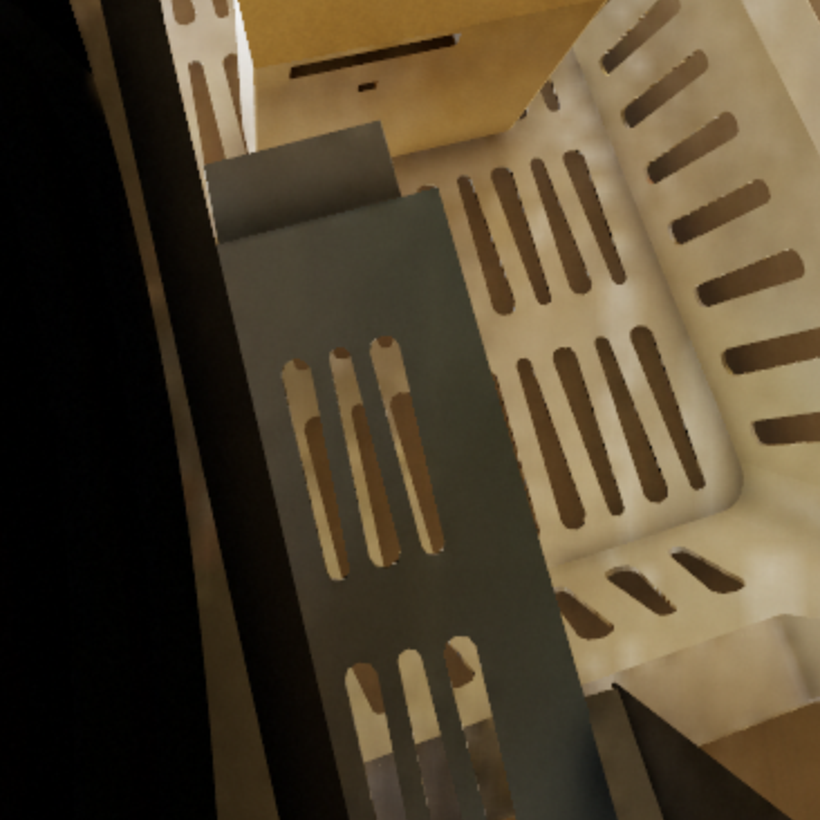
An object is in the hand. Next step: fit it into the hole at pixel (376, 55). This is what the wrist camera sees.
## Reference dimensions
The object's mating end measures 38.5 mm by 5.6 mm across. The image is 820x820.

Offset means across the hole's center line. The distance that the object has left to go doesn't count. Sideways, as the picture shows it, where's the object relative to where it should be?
Too far left

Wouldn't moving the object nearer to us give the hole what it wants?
No

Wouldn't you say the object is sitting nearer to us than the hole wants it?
Yes

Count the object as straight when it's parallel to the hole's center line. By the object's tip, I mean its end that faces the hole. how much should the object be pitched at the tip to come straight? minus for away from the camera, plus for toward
-3°

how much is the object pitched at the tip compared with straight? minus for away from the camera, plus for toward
+3°

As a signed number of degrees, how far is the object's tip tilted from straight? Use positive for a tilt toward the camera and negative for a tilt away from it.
+3°
